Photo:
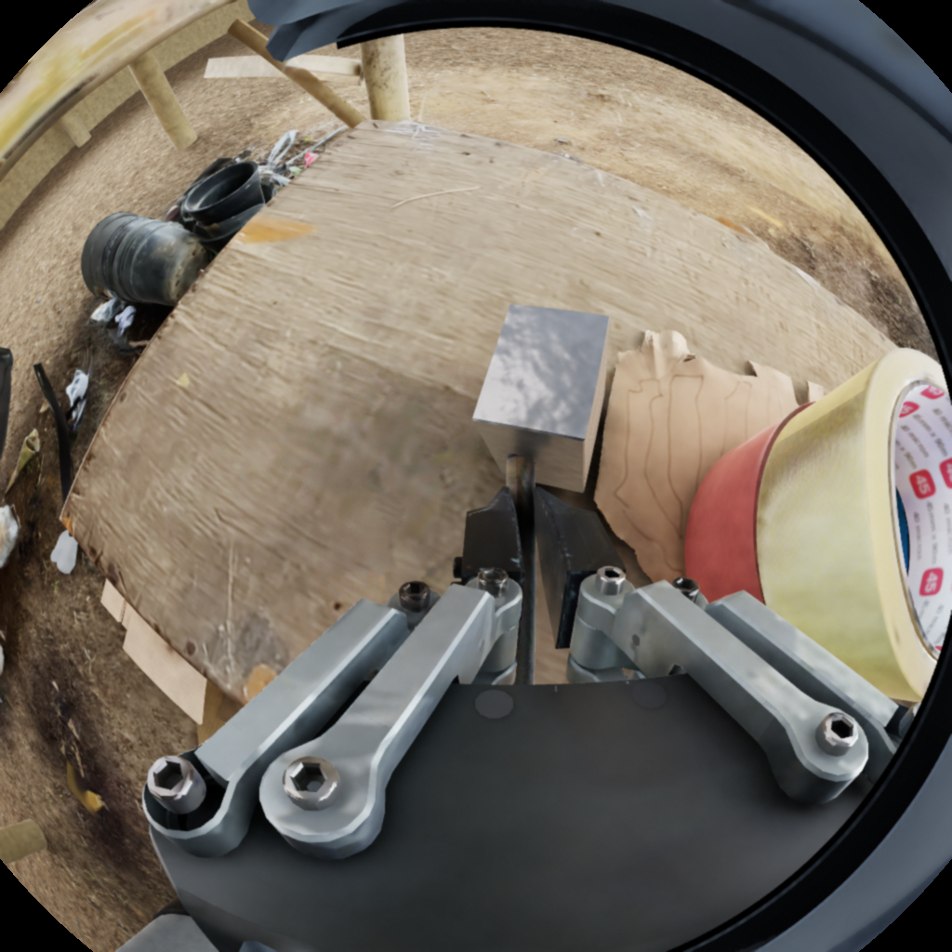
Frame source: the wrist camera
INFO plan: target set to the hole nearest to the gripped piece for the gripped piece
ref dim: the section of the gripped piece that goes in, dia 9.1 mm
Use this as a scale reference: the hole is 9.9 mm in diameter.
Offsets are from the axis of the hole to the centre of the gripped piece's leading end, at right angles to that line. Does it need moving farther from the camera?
Yes.
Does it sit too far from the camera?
No.
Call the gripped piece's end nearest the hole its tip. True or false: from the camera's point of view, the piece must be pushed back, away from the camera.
True
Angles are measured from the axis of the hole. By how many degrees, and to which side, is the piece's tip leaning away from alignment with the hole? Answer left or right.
15 degrees, left
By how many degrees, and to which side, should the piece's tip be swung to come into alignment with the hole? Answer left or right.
15 degrees, right
